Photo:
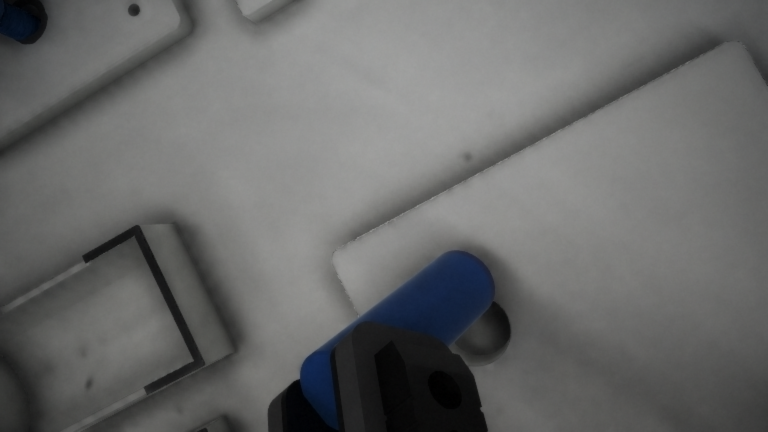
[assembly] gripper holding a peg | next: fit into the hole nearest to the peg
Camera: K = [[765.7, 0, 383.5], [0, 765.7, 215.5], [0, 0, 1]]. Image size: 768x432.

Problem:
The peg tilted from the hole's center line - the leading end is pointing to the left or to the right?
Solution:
right
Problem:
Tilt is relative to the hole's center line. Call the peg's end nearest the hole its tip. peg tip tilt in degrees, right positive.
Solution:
20
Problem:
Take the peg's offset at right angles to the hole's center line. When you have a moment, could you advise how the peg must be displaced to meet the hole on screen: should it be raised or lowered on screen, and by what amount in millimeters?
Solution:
Lowered, 11.8 mm
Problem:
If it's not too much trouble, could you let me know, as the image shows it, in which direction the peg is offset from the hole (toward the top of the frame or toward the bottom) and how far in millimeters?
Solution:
Toward the top of the frame, 11.8 mm
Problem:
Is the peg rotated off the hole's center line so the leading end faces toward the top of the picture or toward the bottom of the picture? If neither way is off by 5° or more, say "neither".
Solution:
up
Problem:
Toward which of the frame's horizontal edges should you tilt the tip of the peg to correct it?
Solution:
Toward the bottom edge
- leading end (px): (463, 282)
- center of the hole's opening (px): (473, 330)
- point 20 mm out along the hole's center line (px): (464, 345)
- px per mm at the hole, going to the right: 4.3
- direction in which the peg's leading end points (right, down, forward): [0.52, -0.31, 0.80]
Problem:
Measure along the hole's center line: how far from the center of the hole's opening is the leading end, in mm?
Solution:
Hard to tell from nearly end-on: probably 3 to 22 mm. A side view would settle it.
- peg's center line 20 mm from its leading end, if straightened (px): (452, 291)
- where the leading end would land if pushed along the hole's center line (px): (466, 279)
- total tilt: 27°
